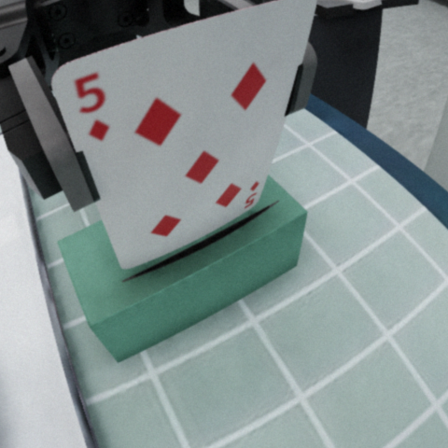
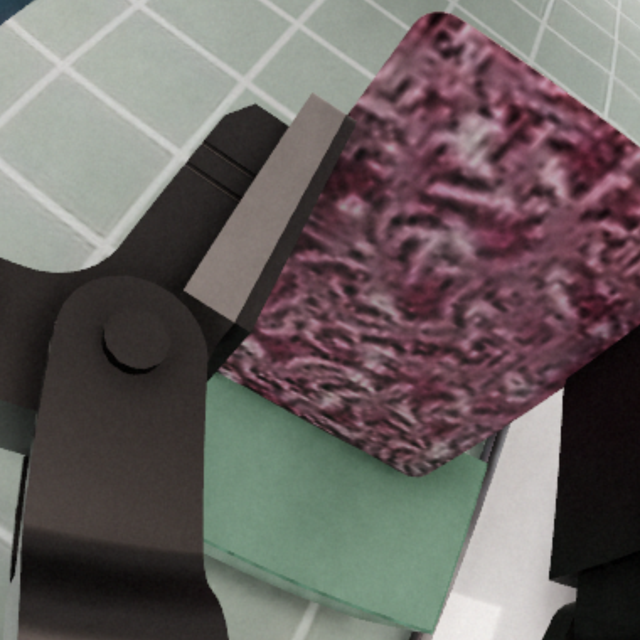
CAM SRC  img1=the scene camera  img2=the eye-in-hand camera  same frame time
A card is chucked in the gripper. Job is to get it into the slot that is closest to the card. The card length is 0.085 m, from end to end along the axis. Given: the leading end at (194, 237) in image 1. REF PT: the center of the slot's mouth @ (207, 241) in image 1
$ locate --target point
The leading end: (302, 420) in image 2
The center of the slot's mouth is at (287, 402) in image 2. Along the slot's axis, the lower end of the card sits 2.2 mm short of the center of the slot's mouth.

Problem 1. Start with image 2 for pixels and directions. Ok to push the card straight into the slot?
No. Swing the card's tail end 10 deg down in the image and 12 deg closer to the camera, pivoting on its leading end. Move the card 0.0044 m up in the image. Then guide it straight in.
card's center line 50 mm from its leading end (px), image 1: (202, 147)
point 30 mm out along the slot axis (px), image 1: (199, 179)
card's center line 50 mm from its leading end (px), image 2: (451, 289)
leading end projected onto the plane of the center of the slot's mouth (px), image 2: (298, 421)
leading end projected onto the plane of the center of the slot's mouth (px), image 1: (195, 241)

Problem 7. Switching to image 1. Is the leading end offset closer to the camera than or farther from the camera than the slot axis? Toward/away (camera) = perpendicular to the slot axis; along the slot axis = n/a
farther
